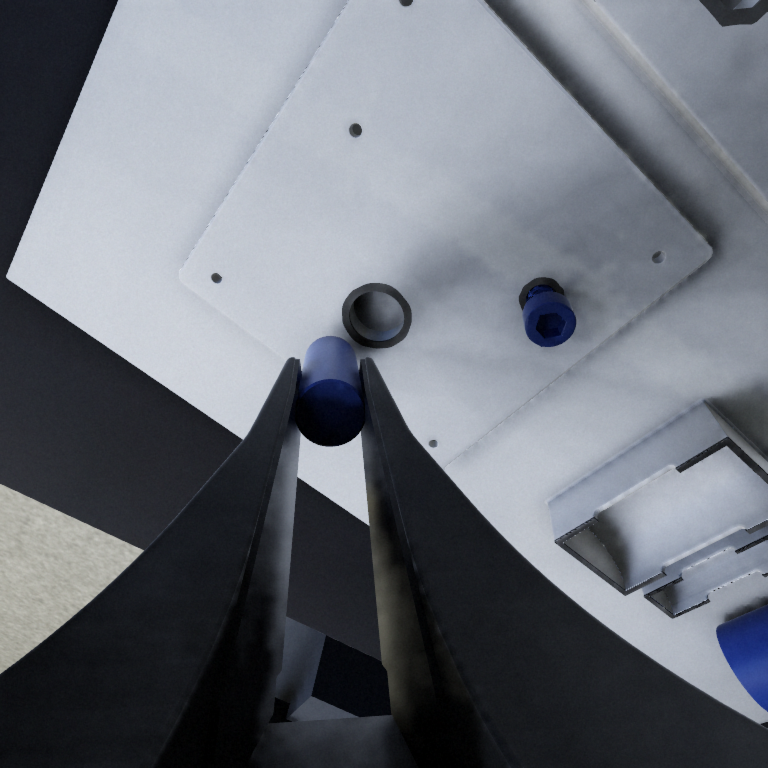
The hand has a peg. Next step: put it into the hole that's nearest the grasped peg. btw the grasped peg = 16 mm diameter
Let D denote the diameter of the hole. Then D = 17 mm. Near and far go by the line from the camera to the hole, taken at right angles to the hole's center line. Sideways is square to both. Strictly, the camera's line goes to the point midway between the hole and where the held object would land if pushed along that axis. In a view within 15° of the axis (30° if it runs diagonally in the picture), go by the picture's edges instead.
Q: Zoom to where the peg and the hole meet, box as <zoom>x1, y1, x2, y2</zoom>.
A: <zoom>180, 190, 510, 520</zoom>
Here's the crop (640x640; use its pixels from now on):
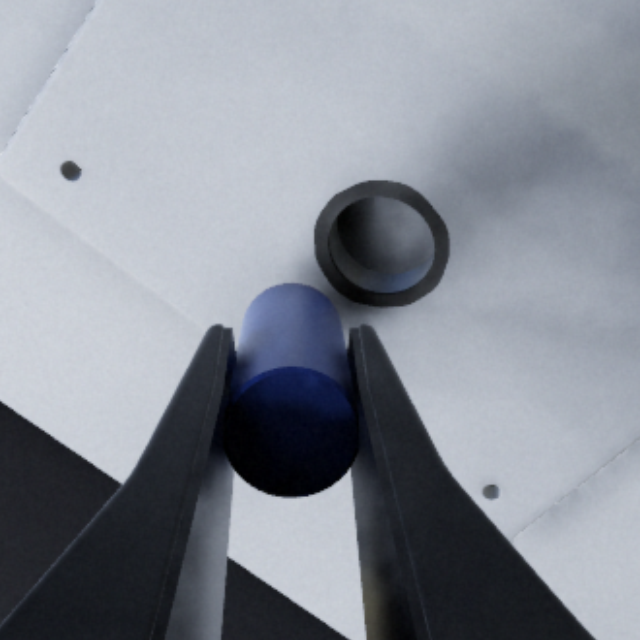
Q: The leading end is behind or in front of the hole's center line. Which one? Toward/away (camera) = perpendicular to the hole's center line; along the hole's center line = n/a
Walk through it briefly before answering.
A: Leading end at [292, 331], hole at [381, 247]
Gap along the axis ≈ 7.6 mm
Pushed straight in, it lands at [301, 309]
Its miss has a component of 87.3 px away from the viewer
Scale that way ≈ 5.42 px/mm
Offset = 87.3 / 5.42 = 16.1 mm
=> behind
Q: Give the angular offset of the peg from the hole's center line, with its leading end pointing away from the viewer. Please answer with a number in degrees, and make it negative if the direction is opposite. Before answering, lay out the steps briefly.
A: Leading end at [292, 331]
30 mm back along its center line: [292, 386]
If it were straight, that would be at [244, 438]
The difference has a component of 58.1 px toward the viewer
At about 6.0 px/mm, that's 58.1 / 6.0 = 9.7 mm
Its rear end leans asin(9.7 / 30) = 19° that way, so its leading end points away from the viewer
=> +19
